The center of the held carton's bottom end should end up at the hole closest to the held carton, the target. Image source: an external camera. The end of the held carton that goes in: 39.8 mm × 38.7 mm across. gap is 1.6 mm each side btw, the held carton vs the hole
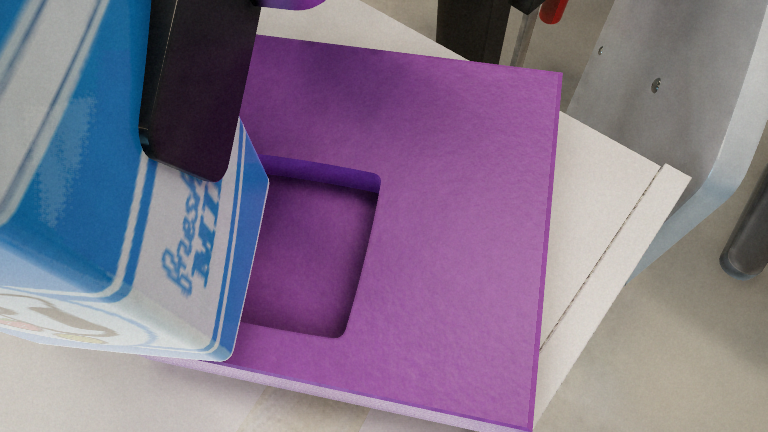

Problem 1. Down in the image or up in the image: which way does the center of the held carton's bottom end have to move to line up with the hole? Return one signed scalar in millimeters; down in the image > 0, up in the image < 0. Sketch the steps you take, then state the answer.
Bottom at (163, 257), hole at (280, 236)
Gap along the axis ≈ 16.6 mm
Pushed straight in, it lands at (193, 283)
Its miss has a component of 45.8 px down in the image
Scale that way ≈ 4.04 px/mm
Offset = 45.8 / 4.04 = 11.3 mm
=> -11.3
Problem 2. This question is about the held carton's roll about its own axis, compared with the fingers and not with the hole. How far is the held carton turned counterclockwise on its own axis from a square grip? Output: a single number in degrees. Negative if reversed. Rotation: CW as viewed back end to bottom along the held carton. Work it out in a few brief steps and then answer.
Across its bottom, its midline runs from (135, 353) to (187, 175)
Square in the fingers, that would run from (126, 352) to (194, 175)
So it's rolled about 5° counterclockwise
=> +5
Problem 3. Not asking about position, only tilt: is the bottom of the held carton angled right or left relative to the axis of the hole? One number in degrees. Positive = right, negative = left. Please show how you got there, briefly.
Bottom at (163, 257)
30 mm back along its center line: (81, 188)
If it were straight, that would be at (78, 186)
The difference has a component of 4.1 px right
At about 6.46 px/mm, that's 4.1 / 6.46 = 0.6 mm
Its back end leans asin(0.6 / 30) = 1° that way, so its bottom points left
=> -1
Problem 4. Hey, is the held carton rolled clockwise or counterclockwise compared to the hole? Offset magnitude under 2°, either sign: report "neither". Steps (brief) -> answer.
Across its bottom, its midline runs from (135, 353) to (187, 175)
Matched to the hole, that would run from (124, 352) to (196, 176)
So it's rolled about 6° counterclockwise
=> counterclockwise
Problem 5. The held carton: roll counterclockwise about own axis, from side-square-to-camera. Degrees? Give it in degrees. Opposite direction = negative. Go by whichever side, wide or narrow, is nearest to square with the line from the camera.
+32
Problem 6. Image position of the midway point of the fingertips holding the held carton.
(34, 154)
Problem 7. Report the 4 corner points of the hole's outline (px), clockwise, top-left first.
(227, 148), (385, 173), (344, 343), (165, 306)
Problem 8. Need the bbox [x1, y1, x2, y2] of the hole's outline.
[165, 148, 385, 343]
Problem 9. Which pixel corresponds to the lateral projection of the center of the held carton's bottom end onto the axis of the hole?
(262, 205)
